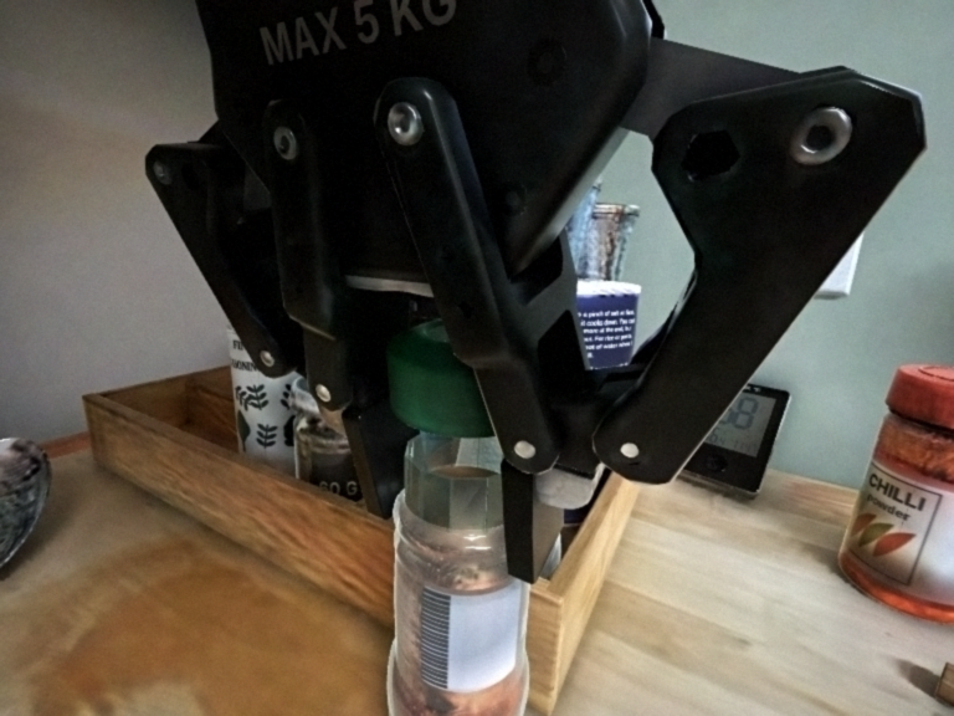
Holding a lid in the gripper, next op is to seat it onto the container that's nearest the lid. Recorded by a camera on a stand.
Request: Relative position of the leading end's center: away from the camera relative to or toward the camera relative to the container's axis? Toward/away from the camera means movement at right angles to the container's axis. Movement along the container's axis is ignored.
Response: toward
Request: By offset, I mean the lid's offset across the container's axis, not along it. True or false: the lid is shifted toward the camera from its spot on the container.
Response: True
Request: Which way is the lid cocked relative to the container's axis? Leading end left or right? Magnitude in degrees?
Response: 1° right
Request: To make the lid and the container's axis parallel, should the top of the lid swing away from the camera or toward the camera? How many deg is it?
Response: 5° away
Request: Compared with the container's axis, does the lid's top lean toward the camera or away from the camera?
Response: toward
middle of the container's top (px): (467, 449)
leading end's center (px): (467, 401)
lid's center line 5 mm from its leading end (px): (467, 383)
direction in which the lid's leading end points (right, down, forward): [-0.03, 0.94, 0.33]
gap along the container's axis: 0.0149 m
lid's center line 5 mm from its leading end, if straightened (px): (468, 383)
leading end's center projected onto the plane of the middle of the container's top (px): (465, 453)
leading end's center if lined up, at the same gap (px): (469, 398)
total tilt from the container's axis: 5°
